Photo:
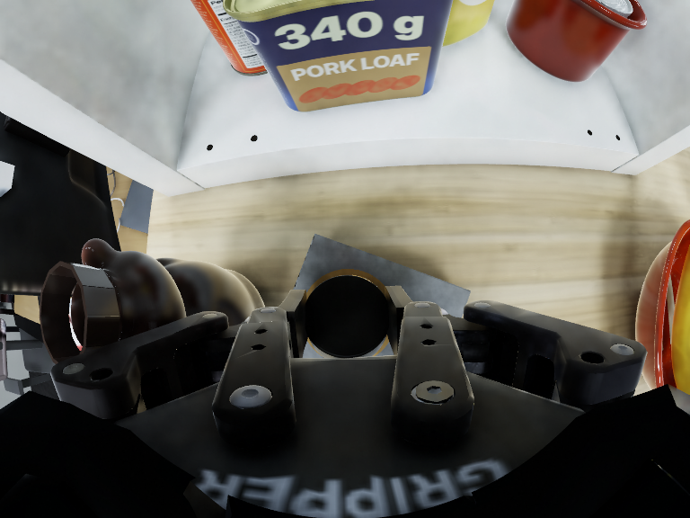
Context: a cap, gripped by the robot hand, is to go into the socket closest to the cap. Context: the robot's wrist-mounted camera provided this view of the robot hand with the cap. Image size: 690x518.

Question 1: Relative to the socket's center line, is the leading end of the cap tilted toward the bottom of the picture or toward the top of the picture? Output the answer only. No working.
Down

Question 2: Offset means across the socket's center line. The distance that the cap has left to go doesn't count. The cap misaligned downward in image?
Yes

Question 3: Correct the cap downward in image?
No

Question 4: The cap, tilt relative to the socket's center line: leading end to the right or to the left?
Left

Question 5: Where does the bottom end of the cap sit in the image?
x=347, y=324

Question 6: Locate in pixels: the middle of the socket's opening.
x=347, y=317

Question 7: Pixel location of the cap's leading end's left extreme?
x=307, y=323

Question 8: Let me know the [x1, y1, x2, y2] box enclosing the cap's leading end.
[307, 287, 387, 364]

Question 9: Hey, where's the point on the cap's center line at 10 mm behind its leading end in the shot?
x=346, y=318

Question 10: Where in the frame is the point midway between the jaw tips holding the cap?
x=346, y=309

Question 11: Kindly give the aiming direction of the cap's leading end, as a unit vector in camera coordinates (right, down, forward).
[0.03, 0.48, 0.88]

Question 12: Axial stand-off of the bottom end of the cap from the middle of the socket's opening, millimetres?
Unclear from nearly end-on: roughly 3 to 19 mm. A look from the side would settle it.

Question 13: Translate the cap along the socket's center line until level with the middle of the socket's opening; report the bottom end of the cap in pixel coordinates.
x=349, y=322
